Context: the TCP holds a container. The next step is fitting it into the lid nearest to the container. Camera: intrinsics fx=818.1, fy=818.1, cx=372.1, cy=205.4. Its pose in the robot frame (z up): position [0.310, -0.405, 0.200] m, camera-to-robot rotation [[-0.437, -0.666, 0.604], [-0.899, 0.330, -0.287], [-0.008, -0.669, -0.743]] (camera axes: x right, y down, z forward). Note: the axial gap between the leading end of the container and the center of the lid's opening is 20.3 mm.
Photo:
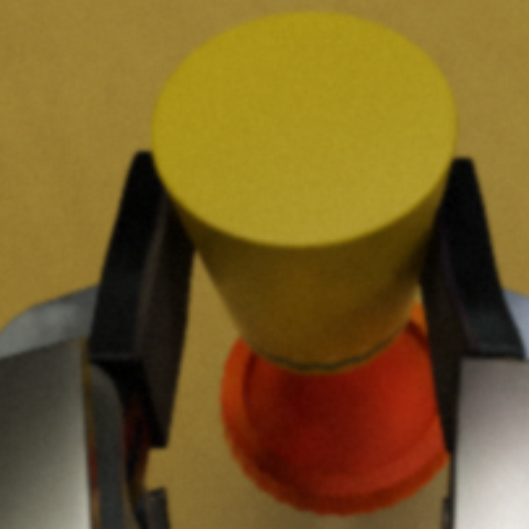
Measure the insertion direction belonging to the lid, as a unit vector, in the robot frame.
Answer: [0.00, 0.00, -1.00]

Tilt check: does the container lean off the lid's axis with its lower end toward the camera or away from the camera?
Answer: away

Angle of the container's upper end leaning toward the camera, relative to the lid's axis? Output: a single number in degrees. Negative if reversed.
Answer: 7.5

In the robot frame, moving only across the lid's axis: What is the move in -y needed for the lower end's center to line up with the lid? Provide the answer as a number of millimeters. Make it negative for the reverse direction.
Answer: 0

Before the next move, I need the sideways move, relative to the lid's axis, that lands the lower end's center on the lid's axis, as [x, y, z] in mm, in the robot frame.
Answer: [-7.6, 0.1, 0.0]

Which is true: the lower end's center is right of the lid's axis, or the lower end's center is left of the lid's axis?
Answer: left

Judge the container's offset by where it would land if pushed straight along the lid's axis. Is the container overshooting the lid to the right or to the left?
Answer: left

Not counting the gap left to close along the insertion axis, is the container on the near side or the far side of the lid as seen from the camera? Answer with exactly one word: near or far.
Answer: far

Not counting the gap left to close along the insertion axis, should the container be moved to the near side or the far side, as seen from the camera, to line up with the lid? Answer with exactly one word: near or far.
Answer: near

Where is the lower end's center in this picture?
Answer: [321, 289]

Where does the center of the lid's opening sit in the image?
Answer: [342, 377]

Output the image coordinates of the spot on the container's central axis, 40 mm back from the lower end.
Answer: [308, 156]

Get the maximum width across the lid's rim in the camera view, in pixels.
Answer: 196 px

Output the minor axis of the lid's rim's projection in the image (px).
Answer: 171 px

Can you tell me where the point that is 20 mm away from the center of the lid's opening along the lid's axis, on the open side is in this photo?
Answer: [338, 320]

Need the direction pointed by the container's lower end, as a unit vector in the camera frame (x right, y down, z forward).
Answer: [0.00, 0.57, 0.82]

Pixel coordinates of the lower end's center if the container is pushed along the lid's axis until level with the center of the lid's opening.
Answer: [327, 348]

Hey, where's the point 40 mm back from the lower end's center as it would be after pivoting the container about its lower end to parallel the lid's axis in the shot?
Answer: [307, 130]
